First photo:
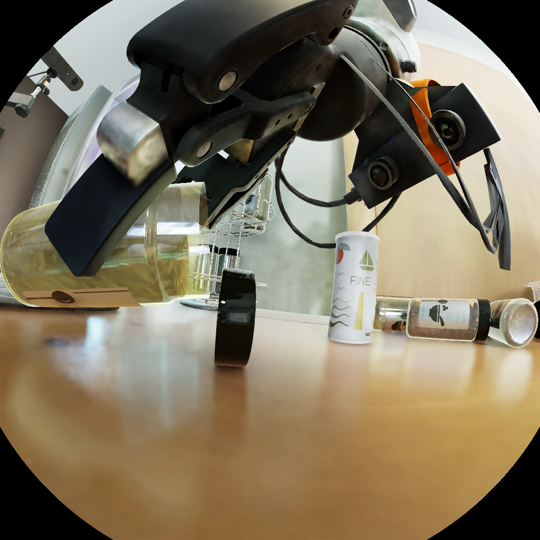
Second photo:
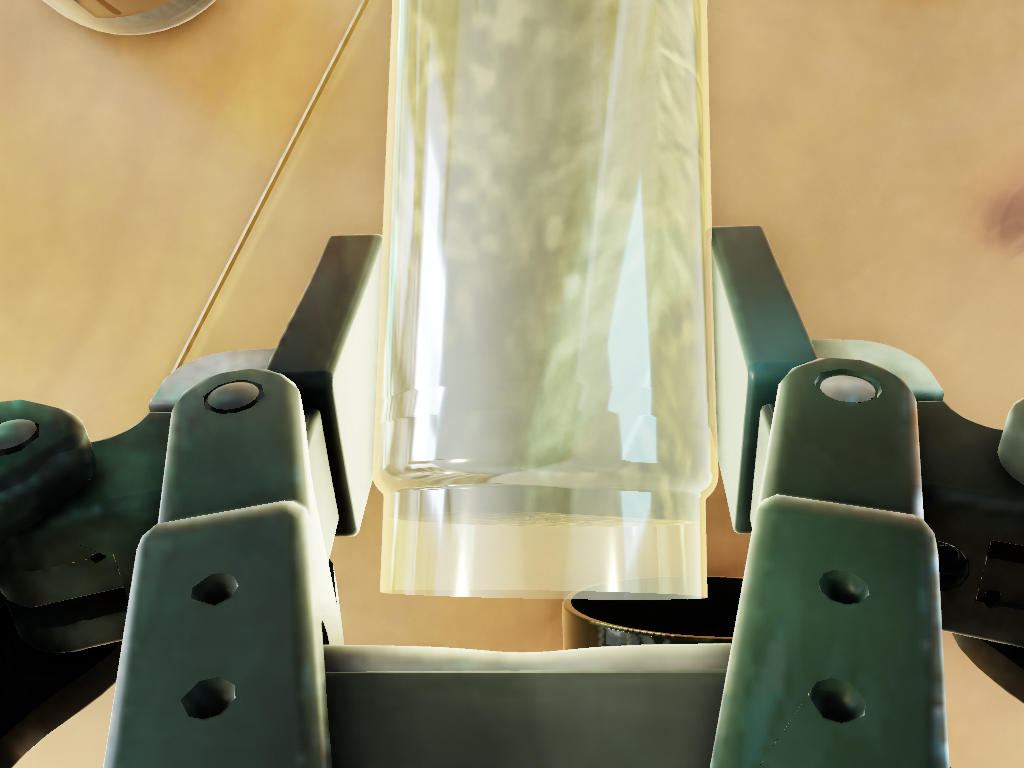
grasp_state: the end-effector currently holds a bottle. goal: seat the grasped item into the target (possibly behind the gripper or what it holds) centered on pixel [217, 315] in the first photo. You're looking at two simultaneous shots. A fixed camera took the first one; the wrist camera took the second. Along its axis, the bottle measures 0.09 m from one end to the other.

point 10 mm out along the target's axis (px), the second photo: [707, 535]
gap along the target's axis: 7.0 mm
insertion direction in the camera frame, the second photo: [0.01, 1.00, -0.01]
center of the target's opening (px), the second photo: [708, 602]
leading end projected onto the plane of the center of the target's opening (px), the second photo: [543, 651]
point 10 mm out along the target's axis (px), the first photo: [196, 313]
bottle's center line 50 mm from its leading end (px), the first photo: [84, 250]
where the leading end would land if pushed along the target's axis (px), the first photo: [225, 242]
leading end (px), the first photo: [205, 240]
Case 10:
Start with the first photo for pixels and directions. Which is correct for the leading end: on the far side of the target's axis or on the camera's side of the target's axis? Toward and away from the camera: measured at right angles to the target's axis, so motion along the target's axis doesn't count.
camera's side
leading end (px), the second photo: [542, 593]
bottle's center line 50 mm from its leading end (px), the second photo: [546, 208]
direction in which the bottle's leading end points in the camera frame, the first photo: [0.98, -0.06, 0.21]
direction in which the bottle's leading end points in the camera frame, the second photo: [-0.02, 0.98, -0.18]
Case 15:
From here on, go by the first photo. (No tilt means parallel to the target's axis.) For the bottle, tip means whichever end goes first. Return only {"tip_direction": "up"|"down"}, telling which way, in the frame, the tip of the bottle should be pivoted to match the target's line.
{"tip_direction": "down"}
